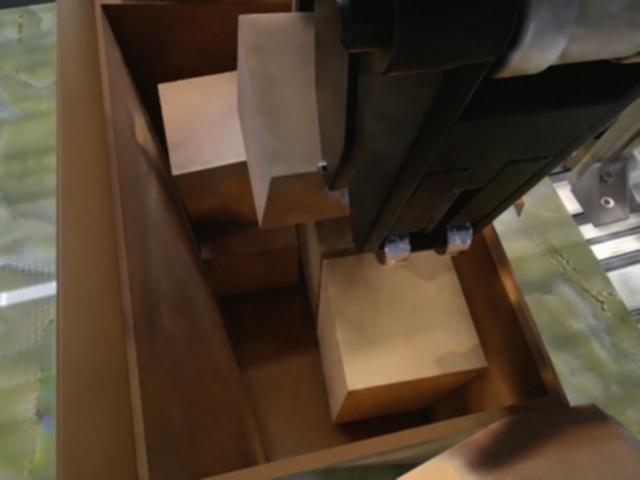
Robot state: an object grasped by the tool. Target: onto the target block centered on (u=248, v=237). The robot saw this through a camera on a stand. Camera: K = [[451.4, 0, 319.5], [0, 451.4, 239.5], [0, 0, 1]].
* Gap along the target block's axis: 65.1 mm
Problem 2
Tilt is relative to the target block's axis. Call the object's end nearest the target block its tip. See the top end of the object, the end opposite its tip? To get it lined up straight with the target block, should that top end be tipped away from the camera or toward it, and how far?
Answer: Away from the camera, 14 degrees.
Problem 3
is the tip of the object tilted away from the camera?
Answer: yes
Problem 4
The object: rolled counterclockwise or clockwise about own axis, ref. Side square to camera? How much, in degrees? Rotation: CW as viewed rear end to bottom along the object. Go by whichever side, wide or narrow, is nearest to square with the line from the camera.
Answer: Counterclockwise, 33°
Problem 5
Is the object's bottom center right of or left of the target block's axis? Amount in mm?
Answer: Right, 34.3 mm
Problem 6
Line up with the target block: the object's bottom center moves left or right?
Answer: Left
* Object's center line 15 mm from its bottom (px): (317, 143)
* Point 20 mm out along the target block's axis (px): (244, 218)
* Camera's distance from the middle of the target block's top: 25.8 cm
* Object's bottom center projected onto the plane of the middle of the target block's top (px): (309, 231)
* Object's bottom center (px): (310, 159)
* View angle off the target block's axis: 30°
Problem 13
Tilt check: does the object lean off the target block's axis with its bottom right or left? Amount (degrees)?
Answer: Left, 9°
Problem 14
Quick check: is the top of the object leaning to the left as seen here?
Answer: No.
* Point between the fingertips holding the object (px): (333, 110)
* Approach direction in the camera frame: [-0.03, 0.48, 0.88]
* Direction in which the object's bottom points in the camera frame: [-0.21, 0.27, 0.94]
